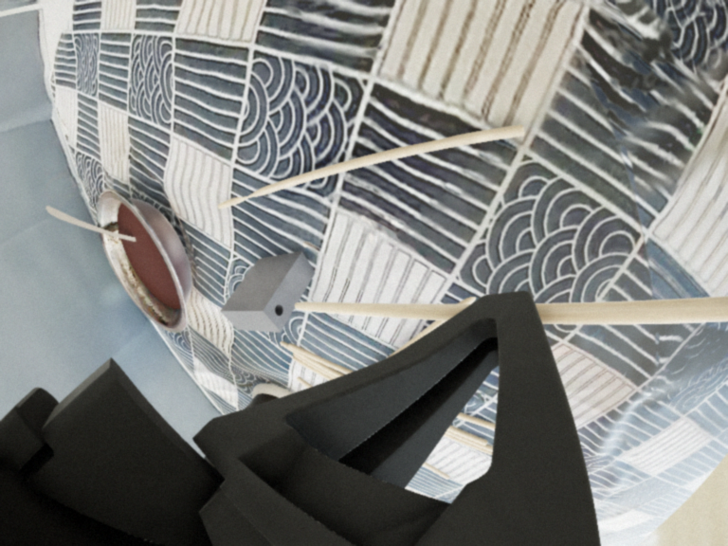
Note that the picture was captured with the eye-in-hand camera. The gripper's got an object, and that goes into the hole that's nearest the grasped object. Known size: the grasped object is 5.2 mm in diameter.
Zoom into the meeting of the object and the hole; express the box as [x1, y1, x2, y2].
[250, 260, 350, 360]
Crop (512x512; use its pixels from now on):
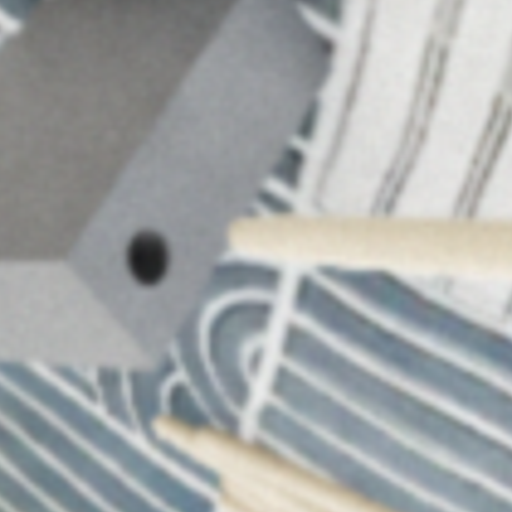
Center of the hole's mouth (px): (148, 257)
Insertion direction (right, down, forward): [-0.86, 0.08, 0.50]

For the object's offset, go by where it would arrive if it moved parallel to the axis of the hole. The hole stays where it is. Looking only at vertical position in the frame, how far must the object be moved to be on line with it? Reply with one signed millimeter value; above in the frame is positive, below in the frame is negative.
-2.3 mm

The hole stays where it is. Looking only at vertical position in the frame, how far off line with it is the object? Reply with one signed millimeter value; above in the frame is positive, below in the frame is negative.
+2.3 mm
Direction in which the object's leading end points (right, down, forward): [-0.61, 0.06, 0.79]

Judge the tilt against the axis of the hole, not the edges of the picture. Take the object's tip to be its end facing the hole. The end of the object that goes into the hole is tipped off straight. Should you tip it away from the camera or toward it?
toward

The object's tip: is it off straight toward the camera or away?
Away, by 22°.
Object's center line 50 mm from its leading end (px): (499, 249)
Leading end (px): (240, 235)

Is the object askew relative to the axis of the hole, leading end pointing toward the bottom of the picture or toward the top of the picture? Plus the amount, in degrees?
Up, 2°
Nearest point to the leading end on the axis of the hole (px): (212, 256)
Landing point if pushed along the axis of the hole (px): (176, 236)

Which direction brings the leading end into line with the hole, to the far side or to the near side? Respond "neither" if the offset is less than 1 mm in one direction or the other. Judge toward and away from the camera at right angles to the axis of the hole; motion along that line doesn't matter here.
Near side
